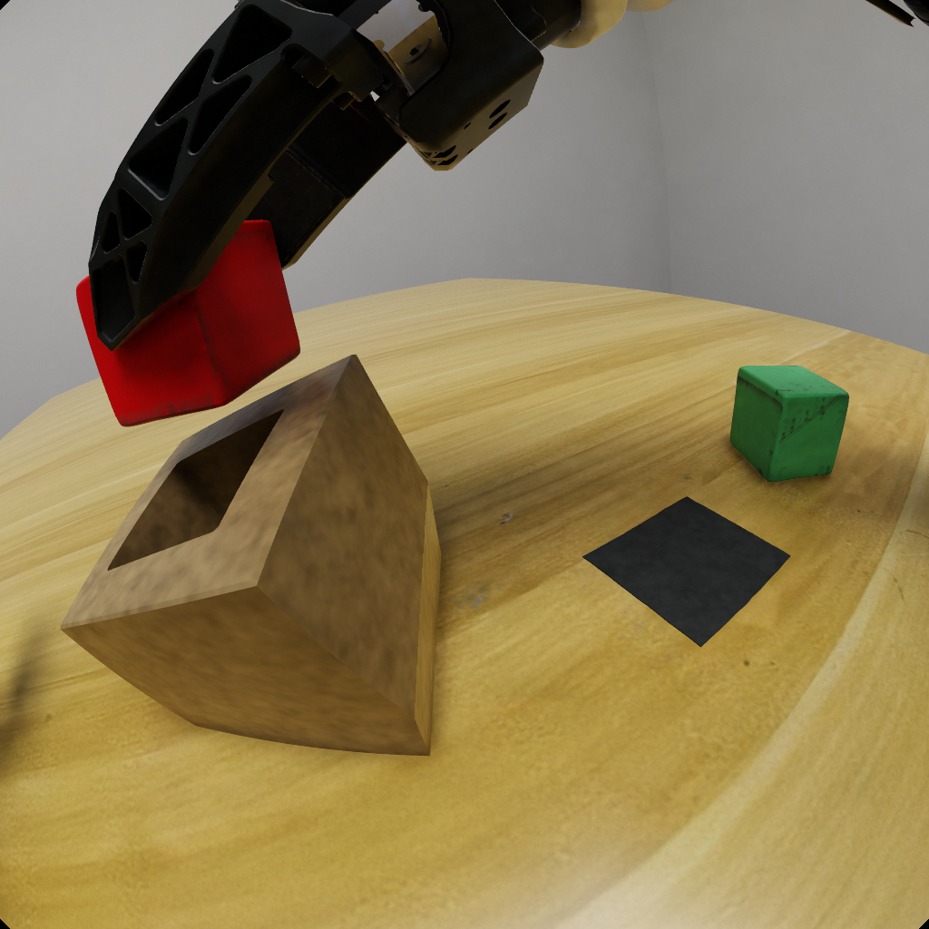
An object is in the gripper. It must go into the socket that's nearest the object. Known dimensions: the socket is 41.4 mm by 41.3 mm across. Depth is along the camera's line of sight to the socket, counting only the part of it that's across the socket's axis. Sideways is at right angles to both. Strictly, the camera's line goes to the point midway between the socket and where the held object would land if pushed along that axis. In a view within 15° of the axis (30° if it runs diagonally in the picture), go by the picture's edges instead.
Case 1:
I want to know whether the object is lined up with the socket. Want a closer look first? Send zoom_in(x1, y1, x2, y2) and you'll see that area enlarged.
zoom_in(30, 320, 420, 710)
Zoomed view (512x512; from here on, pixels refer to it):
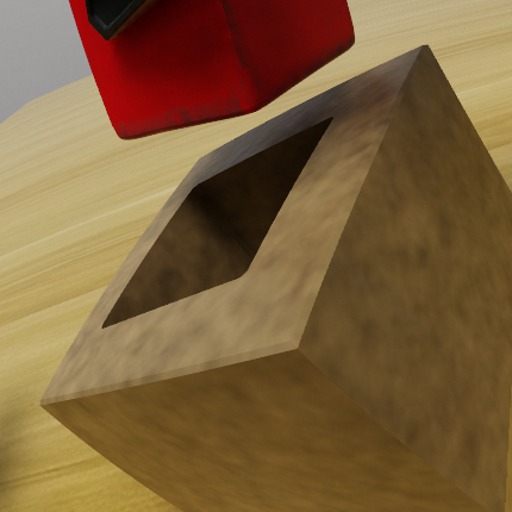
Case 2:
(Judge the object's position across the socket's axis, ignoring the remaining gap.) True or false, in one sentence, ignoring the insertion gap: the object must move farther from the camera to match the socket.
False, it must not move farther from the camera.
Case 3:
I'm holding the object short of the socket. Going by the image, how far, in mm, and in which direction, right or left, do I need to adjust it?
18.8 mm, left
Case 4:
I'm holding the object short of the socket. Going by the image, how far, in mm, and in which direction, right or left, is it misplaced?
18.8 mm, right
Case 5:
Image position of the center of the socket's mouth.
(212, 219)
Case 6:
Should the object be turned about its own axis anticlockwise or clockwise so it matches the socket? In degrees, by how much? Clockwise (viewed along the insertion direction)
anticlockwise, 6°
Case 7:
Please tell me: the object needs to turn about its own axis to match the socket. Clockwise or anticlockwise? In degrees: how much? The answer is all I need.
anticlockwise, 6°
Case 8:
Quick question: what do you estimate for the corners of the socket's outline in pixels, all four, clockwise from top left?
(194, 186), (335, 114), (244, 276), (99, 330)
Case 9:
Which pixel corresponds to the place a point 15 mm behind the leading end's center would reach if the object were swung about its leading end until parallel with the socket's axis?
(199, 31)
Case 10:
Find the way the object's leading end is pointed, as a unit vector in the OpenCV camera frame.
[0.16, 0.87, 0.47]
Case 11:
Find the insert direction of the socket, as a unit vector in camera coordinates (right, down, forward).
[0.37, 0.74, 0.56]
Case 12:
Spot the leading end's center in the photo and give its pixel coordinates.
(238, 91)
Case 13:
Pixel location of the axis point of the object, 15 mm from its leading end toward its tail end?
(217, 22)
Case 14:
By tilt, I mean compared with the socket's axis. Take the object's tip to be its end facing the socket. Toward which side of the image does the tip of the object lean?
Left
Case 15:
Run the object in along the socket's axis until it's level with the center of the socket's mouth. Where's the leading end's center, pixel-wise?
(268, 133)
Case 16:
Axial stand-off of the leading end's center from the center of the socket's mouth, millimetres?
11.1 mm
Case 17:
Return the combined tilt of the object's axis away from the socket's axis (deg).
15°
